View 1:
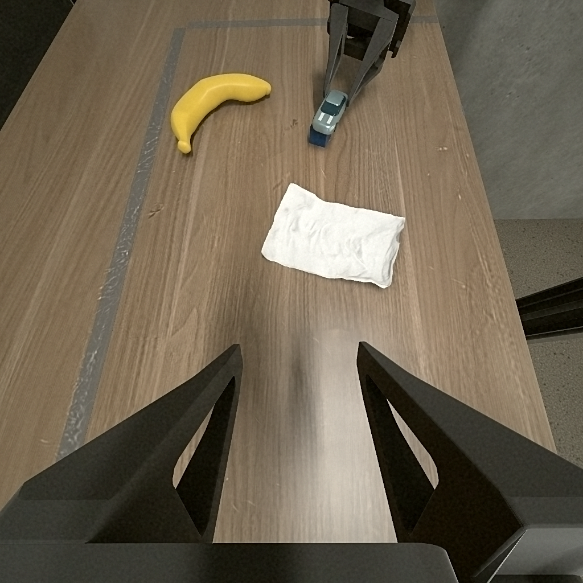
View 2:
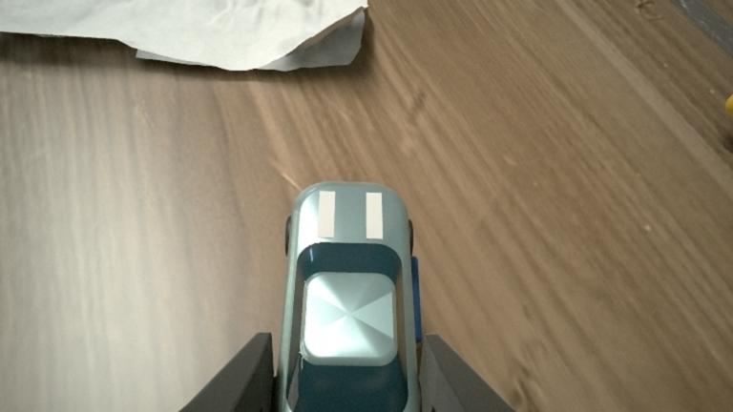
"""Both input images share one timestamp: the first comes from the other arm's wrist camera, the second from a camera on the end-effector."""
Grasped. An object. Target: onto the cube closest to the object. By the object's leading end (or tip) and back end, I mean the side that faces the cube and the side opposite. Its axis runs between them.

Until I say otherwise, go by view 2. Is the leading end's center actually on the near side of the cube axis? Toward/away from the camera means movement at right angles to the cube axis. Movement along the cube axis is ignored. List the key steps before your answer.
View 2: leading end at (347, 322), cube at (374, 292)
View 1: leading end at (329, 116), cube at (321, 122)
Let g be the gap along the axis, d the offset away from view 2's camera, and s the offset to the right in view 2
s ≈ -3.9 mm
In view 2 it looks -9.3 mm out along the axis: 0.46 g + 0.89 d + 0.03 s = -9.3
In view 1 it looks 7.4 mm out along the axis: 0.81 g - 0.48 d + 0.34 s = 7.4
Solving: g = 3.6 mm, d = -12.2 mm
So: yes
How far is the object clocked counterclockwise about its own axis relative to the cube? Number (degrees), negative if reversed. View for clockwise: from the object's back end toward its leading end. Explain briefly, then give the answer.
Across its leading end, its midline runs from (281, 321) to (412, 323)
Matched to the cube, that would run from (281, 321) to (412, 323)
So it's rolled about 0°
So: 0
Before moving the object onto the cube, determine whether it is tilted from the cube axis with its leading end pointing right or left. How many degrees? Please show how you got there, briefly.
Leading end at (347, 322)
20 mm back along its center line: (349, 285)
If it were straight, that would be at (359, 286)
The difference has a component of 9.1 px left
At about 4.61 px/mm, that's 9.1 / 4.61 = 2.0 mm
Its back end leans asin(2.0 / 20) = 6° that way, so its leading end points right
So: 6° right
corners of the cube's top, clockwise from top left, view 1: (316, 114), (333, 119), (327, 131), (309, 126)
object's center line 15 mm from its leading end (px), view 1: (332, 105)
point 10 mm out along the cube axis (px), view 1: (322, 115)
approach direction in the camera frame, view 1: [0.03, 0.32, 0.95]
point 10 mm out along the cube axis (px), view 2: (381, 274)
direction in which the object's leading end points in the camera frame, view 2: [-0.06, 0.58, 0.82]
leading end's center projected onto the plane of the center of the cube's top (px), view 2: (345, 328)
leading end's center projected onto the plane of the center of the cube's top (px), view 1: (329, 119)
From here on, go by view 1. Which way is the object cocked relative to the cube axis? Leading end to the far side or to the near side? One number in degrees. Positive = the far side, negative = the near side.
2
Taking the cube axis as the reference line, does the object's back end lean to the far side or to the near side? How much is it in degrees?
2° to the near side
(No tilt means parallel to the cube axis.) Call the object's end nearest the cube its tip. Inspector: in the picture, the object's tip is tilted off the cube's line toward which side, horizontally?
Left
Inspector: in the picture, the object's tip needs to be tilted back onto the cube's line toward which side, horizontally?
Right
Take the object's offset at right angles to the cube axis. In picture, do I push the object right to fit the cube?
No
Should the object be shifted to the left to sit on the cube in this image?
Yes
